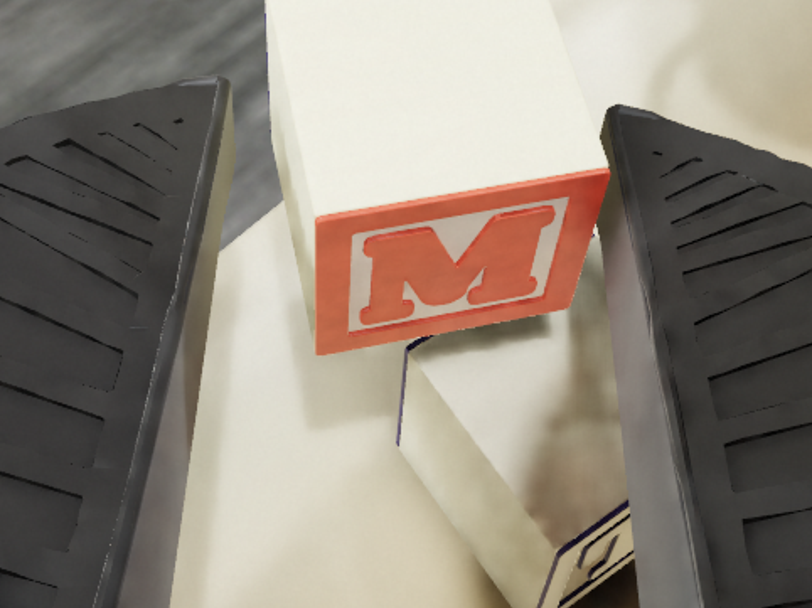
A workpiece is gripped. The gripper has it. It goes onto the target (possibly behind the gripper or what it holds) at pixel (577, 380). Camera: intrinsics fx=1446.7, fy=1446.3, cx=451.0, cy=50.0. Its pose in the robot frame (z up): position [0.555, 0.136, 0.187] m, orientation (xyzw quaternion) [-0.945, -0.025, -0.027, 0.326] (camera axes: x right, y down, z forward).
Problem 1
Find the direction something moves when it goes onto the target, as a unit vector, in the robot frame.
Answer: [0.00, 0.00, -1.00]
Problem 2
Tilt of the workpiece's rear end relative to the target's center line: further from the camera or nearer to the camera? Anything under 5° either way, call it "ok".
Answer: ok
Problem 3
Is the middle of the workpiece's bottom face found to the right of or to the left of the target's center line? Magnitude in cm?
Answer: Left, 2.23 cm
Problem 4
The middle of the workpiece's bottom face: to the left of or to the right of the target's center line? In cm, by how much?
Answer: Left, 2.23 cm
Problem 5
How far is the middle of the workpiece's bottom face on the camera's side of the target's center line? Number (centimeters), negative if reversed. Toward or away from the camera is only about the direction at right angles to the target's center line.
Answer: -1.03
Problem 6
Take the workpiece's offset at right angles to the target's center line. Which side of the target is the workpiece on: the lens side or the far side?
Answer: the far side
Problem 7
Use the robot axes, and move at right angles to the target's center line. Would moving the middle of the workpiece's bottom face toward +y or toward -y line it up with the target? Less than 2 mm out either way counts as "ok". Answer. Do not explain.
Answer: -y
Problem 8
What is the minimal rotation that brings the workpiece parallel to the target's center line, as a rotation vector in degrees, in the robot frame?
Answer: [-1, -1, 0]
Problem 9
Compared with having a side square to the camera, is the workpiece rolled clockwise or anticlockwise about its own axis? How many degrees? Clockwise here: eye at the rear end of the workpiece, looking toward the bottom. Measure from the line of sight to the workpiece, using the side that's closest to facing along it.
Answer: Anticlockwise, 18°
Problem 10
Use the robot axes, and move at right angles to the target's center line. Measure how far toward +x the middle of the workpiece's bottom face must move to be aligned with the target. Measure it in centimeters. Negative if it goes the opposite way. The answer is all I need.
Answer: +2.04
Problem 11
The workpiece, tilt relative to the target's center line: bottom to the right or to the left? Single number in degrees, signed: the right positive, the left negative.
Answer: -1
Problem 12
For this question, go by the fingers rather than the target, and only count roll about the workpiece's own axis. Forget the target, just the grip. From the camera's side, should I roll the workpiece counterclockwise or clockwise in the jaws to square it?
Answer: clockwise
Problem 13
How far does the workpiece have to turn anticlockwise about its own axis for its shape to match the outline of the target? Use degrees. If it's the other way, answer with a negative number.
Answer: +22
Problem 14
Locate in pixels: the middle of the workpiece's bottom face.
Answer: (415, 217)
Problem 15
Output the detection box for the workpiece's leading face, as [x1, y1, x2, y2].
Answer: [269, 95, 570, 357]
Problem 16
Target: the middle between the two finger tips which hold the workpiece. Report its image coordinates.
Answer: (423, 79)
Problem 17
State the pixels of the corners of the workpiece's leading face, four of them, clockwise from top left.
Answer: (269, 132), (502, 95), (570, 309), (315, 357)
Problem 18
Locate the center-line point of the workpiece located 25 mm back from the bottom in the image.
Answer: (428, 94)
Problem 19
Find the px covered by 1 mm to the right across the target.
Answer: 8.5
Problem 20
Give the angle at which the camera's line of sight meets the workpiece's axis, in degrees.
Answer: 31°
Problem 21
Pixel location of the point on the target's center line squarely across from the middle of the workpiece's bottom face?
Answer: (592, 334)
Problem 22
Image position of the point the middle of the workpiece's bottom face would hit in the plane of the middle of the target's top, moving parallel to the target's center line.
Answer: (410, 268)
